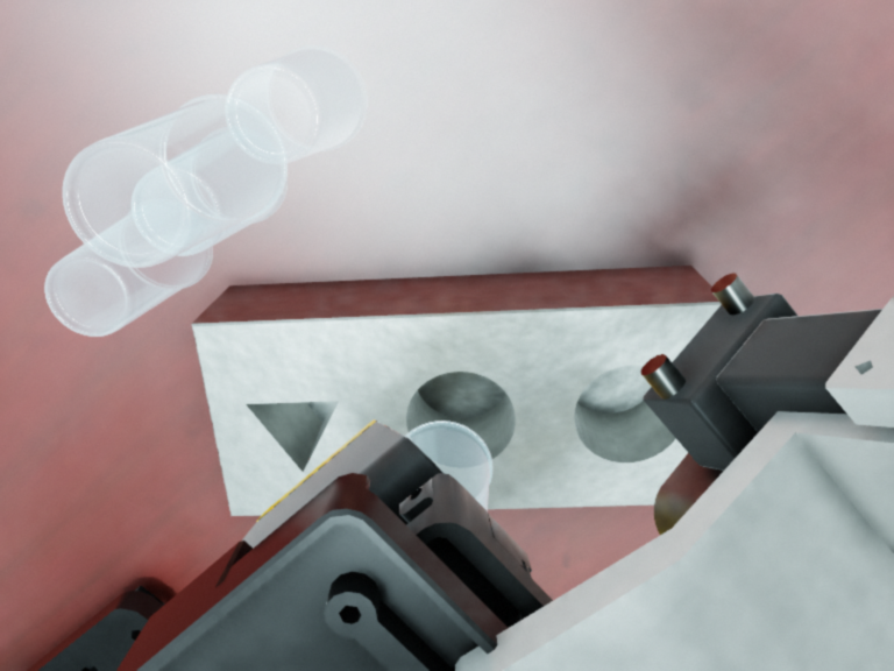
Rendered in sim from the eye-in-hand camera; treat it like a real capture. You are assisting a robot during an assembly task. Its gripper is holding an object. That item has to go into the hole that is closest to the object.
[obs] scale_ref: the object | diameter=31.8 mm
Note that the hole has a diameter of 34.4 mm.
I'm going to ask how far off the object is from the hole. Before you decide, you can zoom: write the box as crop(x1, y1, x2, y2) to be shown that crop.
crop(330, 340, 580, 590)
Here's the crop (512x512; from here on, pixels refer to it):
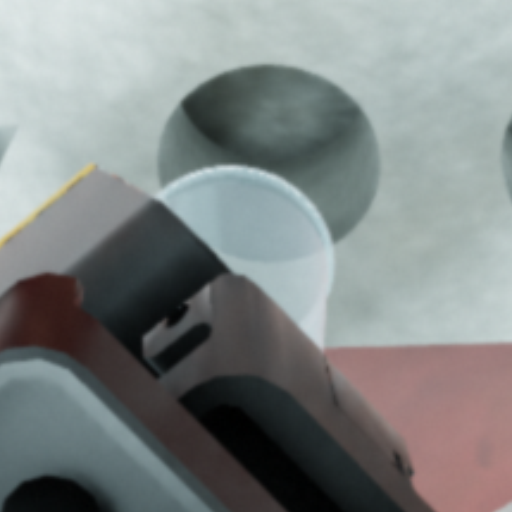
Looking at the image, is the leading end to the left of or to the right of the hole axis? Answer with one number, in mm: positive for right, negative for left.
-5.0
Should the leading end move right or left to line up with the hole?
right
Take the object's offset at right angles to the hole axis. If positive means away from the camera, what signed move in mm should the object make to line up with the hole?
-14.2 mm
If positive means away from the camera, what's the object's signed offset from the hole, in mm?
+14.2 mm
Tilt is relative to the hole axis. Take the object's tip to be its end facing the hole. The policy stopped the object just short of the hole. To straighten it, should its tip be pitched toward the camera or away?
Its tip should be pitched toward the camera.
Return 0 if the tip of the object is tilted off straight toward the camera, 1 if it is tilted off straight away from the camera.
1
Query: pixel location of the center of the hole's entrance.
(268, 166)
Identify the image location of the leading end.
(231, 261)
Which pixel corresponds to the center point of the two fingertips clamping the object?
(224, 384)
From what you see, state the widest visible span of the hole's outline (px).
223
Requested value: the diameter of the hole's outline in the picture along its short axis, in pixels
196
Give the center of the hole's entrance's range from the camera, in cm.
22.6 cm
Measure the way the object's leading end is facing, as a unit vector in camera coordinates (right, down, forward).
[0.03, -0.24, 0.97]
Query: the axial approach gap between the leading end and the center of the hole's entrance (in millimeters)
5.1
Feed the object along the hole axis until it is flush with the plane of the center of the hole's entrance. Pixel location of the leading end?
(232, 243)
